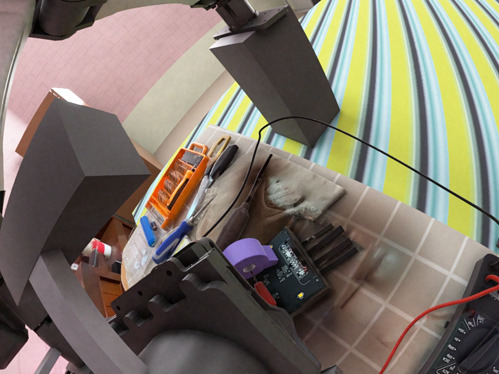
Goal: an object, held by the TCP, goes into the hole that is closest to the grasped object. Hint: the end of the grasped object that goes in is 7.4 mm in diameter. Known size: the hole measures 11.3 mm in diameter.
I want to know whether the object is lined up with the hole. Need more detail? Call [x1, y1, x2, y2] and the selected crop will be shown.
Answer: [200, 210, 300, 310]
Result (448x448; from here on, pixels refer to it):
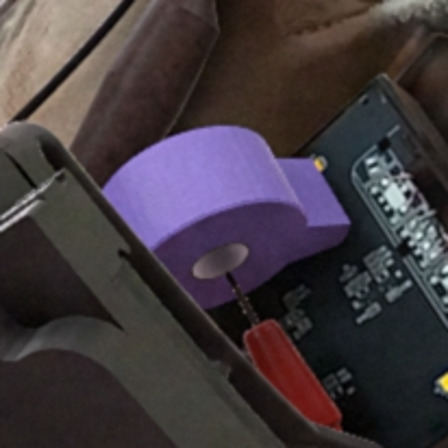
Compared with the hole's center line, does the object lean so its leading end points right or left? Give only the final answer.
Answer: left
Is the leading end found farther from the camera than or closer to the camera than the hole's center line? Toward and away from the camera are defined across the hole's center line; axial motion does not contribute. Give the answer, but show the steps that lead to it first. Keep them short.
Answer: Leading end at [225, 269], hole at [220, 261]
Gap along the axis ≈ 1.0 mm
Pushed straight in, it lands at [223, 265]
Its miss has a component of 4.4 px farther from the camera
Scale that way ≈ 2.31 px/mm
Offset = 4.4 / 2.31 = 1.9 mm
Answer: farther
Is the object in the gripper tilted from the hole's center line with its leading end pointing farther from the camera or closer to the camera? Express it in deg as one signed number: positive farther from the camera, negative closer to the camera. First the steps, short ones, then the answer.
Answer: If it were straight, the object would be seen about 64° from end-on
It's seen about 79° from end-on
Its rear end leans 79 - 64 = 15° farther from the camera, so its leading end points closer to the camera
Answer: -15
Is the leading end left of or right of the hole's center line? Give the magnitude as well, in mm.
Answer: right, 0.2 mm
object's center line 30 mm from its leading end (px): [301, 403]
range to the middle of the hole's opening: 19.8 cm
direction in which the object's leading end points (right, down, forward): [-0.47, -0.74, 0.48]
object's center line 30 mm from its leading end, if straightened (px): [291, 400]
